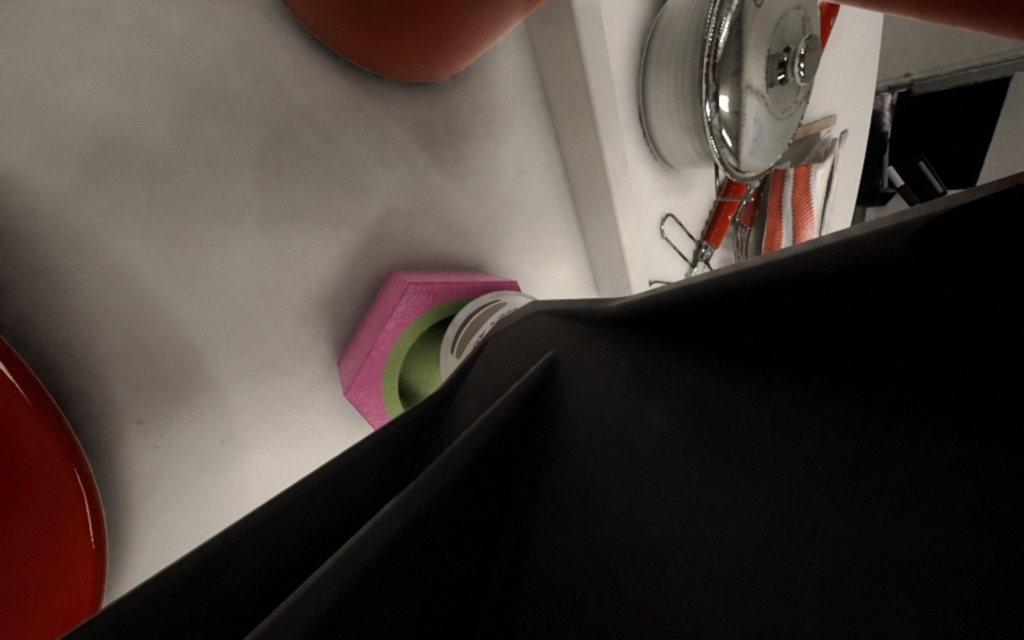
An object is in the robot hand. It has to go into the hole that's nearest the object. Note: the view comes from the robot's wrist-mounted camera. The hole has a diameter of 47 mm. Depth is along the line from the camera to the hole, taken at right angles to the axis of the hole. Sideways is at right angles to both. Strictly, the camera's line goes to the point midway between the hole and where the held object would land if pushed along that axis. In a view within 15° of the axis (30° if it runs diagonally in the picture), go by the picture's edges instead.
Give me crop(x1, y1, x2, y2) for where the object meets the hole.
crop(350, 160, 700, 510)
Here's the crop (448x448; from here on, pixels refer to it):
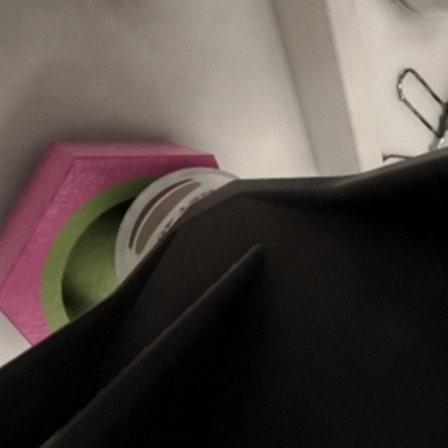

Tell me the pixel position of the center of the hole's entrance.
(147, 275)

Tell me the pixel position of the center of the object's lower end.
(198, 250)

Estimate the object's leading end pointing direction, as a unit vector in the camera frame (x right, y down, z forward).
[-0.35, -0.12, 0.93]

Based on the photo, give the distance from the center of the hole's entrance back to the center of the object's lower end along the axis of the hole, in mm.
9 mm

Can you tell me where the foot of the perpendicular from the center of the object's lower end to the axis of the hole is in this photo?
(159, 287)

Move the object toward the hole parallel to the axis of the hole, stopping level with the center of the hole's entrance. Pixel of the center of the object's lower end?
(184, 240)

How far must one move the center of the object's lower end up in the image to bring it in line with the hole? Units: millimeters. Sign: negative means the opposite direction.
-14

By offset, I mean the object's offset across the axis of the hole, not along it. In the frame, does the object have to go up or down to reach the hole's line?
It has to go down in the frame.

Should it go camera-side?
Yes.

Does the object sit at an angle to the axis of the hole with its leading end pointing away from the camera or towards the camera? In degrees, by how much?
away, 14 degrees
